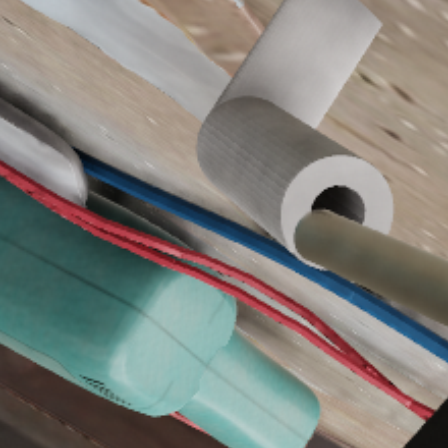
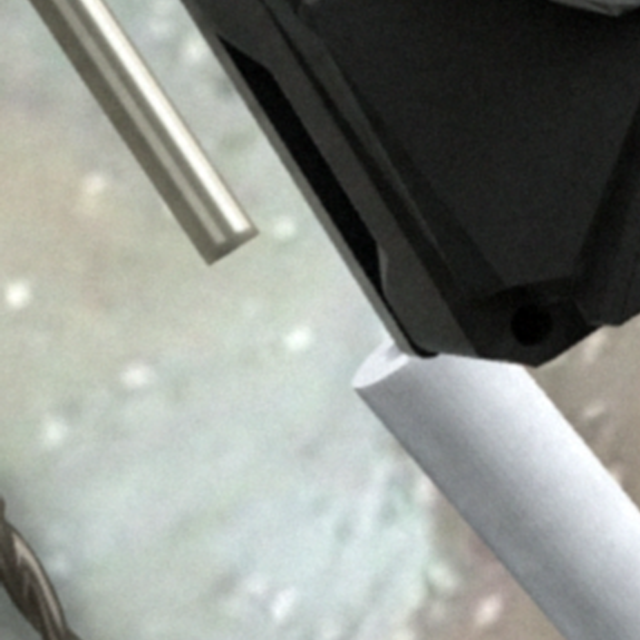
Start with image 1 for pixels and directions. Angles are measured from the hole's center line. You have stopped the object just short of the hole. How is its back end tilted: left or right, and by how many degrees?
Right, 11°
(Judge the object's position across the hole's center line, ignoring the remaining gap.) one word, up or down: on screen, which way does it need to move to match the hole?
down
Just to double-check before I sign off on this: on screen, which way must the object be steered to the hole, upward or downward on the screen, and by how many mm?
Downward, 2.9 mm
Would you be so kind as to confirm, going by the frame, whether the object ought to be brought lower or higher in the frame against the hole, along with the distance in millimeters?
Lower, 2.9 mm
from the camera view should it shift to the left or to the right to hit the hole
to the right
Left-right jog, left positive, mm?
-8.5 mm
